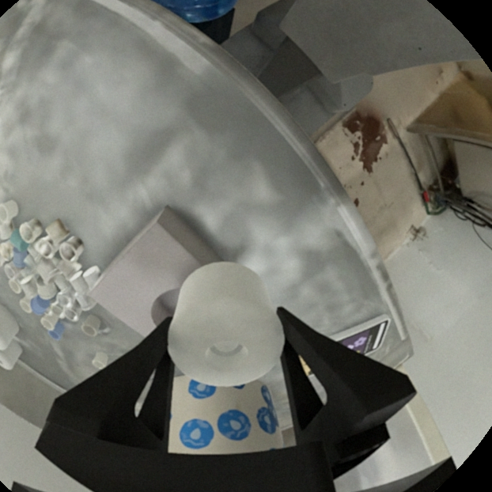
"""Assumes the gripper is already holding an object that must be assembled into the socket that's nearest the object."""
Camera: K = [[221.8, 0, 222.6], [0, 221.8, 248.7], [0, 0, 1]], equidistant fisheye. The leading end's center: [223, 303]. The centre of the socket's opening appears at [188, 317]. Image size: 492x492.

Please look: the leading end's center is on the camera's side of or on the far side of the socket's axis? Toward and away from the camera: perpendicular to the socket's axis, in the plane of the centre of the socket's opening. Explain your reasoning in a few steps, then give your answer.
Leading end at [223, 303], socket at [188, 317]
Gap along the axis ≈ 15.2 mm
Pushed straight in, it lands at [222, 288]
Its miss has a component of 29.9 px towards the camera
Scale that way ≈ 1.02 px/mm
Offset = 29.9 / 1.02 = 29.3 mm
Answer: camera's side
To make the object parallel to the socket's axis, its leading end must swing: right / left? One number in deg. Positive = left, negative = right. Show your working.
Leading end at [223, 303]
30 mm back along its center line: [225, 333]
If it were straight, that would be at [226, 339]
The difference has a component of 1.9 px left
At about 1.88 px/mm, that's 1.9 / 1.88 = 1.0 mm
Its back end leans asin(1.0 / 30) = 2° that way, so its leading end points right
Answer: 2
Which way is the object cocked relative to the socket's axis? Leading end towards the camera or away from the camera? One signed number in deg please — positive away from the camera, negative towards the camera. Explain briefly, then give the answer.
Leading end at [223, 303]
30 mm back along its center line: [225, 333]
If it were straight, that would be at [226, 339]
The difference has a component of 5.2 px towards the camera
At about 1.2 px/mm, that's 5.2 / 1.2 = 4.3 mm
Its back end leans asin(4.3 / 30) = 8° that way, so its leading end points away from the camera
Answer: 8
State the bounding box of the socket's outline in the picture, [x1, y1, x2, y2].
[150, 287, 227, 341]
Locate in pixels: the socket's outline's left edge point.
[151, 315]
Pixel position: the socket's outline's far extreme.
[189, 341]
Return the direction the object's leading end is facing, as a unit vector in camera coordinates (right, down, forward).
[-0.03, -0.32, 0.95]
